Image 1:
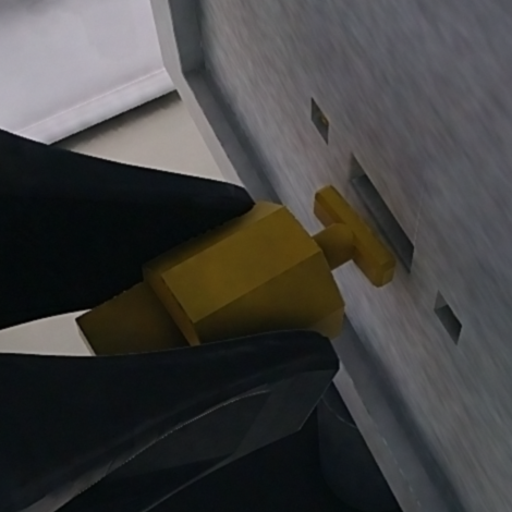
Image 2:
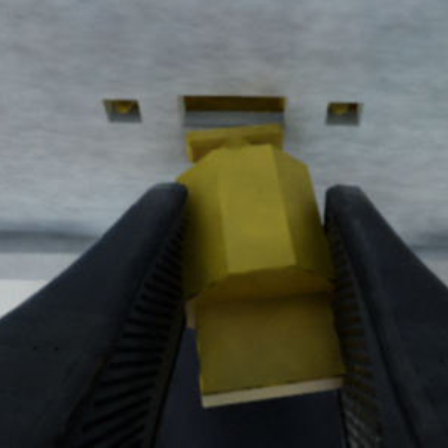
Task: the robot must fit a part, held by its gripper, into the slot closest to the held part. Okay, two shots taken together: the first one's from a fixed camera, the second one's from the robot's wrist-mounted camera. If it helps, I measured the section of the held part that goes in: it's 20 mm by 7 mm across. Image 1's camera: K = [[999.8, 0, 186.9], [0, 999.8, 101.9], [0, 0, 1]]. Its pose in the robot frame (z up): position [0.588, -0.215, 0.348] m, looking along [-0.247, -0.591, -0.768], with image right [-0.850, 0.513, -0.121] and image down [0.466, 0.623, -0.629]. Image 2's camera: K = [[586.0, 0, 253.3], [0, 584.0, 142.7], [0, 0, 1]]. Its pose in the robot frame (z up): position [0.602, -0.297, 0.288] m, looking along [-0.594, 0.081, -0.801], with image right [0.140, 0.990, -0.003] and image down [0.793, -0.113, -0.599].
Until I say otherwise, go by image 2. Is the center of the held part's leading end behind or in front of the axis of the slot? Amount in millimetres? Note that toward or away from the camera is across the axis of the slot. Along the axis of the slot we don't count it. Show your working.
Image 2: leading end at [233, 135], slot at [233, 112]
Image 1: leading end at [363, 229], slot at [378, 211]
Let g be the gap along the axis, d the offset away from image 2's camera, and s the offset to the right in image 2
s ≈ 0.4 mm
In image 2 it looks 4.7 mm out along the axis: 0.74 g + 0.67 d = 4.7
In image 1 it looks 3.8 mm out along the axis: 0.95 g + 0.28 d - 0.14 s = 3.8
Solving: g = 3.0 mm, d = 3.8 mm
Answer: behind, 3.8 mm
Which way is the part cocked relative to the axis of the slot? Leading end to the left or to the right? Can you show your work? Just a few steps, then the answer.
Leading end at [233, 135]
50 mm back along its center line: [271, 374]
If it were straight, that would be at [220, 380]
The difference has a component of 50.4 px to the right
At about 6.42 px/mm, that's 50.4 / 6.42 = 7.9 mm
Its tail end leans asin(7.9 / 50) = 9° that way, so its leading end points to the left
Answer: left
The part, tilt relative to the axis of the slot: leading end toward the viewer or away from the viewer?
away
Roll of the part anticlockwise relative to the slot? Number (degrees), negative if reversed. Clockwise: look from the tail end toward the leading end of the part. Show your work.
Across its leading end, its midline runs from [185, 139] to [280, 131]
Matched to the slot, that would run from [185, 140] to [280, 130]
So it's rolled about 1° clockwise
Answer: -1
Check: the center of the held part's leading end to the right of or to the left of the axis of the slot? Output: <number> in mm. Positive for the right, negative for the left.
0.4
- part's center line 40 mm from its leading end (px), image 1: [172, 339]
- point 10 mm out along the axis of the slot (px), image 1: [327, 231]
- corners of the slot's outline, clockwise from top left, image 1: [350, 152], [411, 245], [407, 272], [348, 181]
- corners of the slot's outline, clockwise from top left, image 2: [179, 97], [285, 99], [284, 127], [183, 126]
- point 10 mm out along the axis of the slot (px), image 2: [230, 150]
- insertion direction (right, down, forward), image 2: [0.02, -0.78, 0.63]
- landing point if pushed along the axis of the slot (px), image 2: [234, 125]
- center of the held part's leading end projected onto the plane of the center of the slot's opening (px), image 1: [377, 223]
